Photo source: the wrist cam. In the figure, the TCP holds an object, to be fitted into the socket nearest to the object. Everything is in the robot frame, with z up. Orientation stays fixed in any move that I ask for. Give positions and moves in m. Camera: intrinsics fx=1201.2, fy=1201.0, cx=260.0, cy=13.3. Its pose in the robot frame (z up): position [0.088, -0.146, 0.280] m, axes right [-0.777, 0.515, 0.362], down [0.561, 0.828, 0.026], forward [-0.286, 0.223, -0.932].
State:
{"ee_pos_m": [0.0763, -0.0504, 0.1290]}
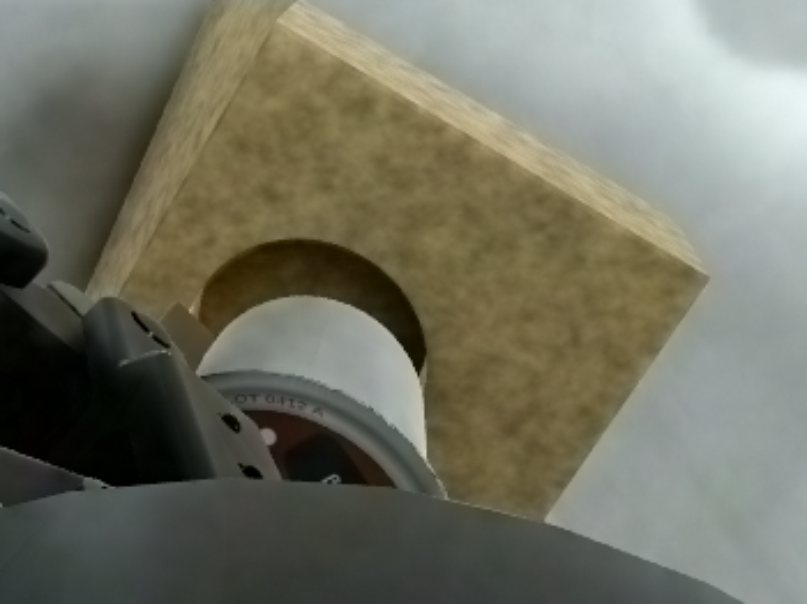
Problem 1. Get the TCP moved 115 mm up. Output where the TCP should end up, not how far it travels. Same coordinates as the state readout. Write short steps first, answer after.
Now at [0.0763, -0.0504, 0.1290]
Move by [0.0000, 0.0000, 0.1150]
x: 0.0763 + 0.0000 = 0.0763
y: -0.0504 + 0.0000 = -0.0504
z: 0.1290 + 0.1150 = 0.2440
So: [0.0763, -0.0504, 0.2440]
